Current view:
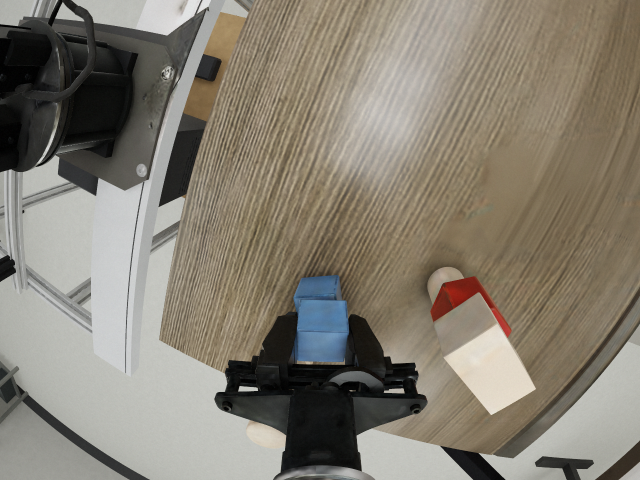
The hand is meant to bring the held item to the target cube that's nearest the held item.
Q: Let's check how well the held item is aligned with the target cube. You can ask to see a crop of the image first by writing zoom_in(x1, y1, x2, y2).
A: zoom_in(280, 270, 380, 370)
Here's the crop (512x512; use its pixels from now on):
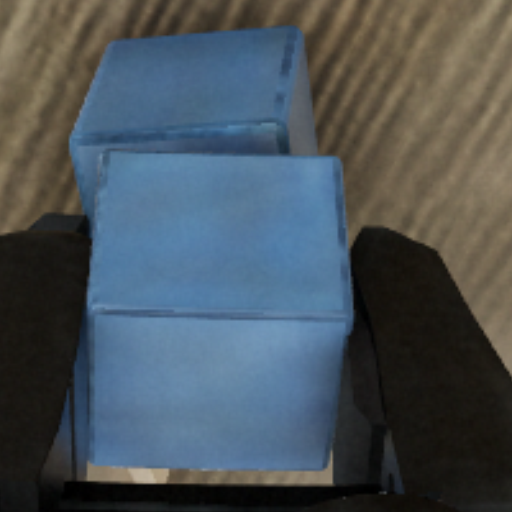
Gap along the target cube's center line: 7.1 mm

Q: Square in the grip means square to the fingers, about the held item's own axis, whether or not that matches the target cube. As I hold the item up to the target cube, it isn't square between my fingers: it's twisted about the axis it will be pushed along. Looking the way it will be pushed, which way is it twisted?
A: Clockwise

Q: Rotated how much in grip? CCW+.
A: -1.7°

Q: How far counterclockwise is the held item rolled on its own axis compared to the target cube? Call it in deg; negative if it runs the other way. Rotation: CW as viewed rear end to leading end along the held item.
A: -12.0

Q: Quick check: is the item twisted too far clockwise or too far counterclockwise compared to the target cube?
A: clockwise
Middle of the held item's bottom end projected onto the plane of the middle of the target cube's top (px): x=222, y=205
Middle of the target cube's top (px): x=191, y=229
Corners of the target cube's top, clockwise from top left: x=63, y=136, x=285, y=122, x=313, y=317, x=105, y=326

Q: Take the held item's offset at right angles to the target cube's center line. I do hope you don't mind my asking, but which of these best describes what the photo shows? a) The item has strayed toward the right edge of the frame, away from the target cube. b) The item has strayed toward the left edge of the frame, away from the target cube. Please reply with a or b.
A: a

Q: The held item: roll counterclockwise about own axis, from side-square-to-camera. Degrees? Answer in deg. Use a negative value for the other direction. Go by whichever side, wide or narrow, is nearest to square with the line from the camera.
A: -2.6
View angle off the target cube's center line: 34.6 degrees
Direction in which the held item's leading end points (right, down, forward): [0.01, -0.53, 0.85]

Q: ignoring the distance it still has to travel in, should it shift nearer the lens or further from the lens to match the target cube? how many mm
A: further from the lens, 4.9 mm

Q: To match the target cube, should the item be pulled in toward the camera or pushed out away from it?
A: Pushed out
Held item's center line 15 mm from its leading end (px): x=214, y=323

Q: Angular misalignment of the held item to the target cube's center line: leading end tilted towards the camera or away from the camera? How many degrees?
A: 10.1 degrees towards

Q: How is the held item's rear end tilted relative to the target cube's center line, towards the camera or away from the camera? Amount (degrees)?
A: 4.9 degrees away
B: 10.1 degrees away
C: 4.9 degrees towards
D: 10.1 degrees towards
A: B

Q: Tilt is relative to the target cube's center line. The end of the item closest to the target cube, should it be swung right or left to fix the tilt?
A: It should be swung right.

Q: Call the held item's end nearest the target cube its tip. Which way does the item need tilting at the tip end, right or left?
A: Right
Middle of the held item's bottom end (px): x=215, y=235
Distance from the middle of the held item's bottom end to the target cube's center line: 5.9 mm
